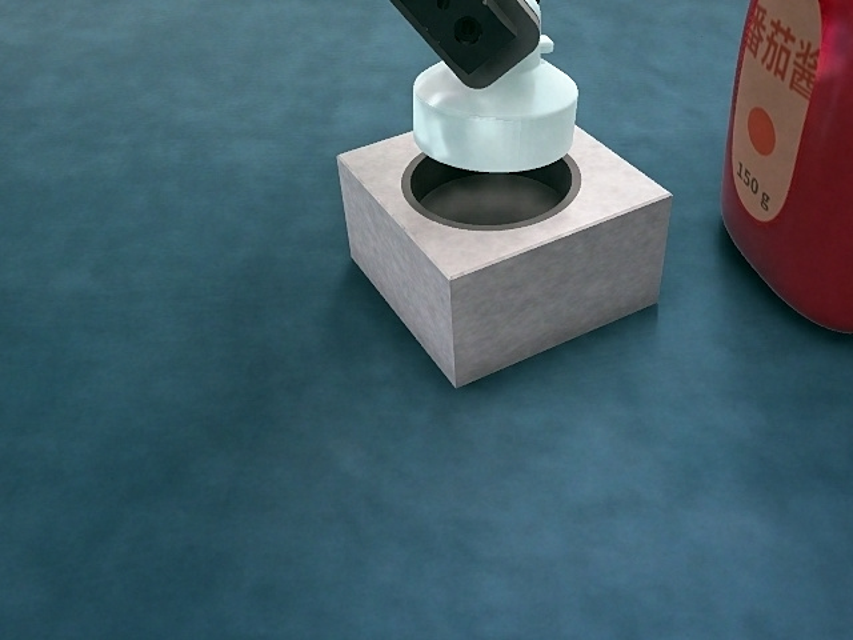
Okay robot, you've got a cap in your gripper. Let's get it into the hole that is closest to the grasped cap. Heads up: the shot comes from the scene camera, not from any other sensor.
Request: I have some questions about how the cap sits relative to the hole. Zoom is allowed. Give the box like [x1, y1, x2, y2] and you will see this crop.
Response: [290, 0, 630, 340]
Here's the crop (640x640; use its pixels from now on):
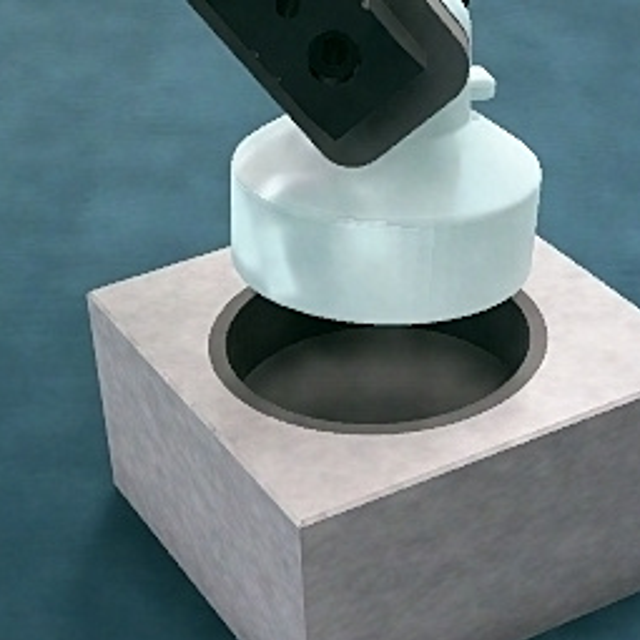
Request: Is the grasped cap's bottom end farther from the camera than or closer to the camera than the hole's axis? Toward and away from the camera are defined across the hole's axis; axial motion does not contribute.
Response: farther
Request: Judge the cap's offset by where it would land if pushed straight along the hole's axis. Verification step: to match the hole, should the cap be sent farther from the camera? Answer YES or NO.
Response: NO
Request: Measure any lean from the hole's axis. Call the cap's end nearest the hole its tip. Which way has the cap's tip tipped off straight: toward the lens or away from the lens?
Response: Toward the lens, by 6°.
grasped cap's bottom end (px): (380, 258)
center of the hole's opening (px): (376, 335)
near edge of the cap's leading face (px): (383, 326)
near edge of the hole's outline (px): (378, 424)
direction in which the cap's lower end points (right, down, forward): [-0.01, 0.81, 0.58]
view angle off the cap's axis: 66°
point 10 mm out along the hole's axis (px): (375, 274)
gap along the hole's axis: 11.2 mm
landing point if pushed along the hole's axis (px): (381, 327)
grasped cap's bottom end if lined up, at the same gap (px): (375, 267)
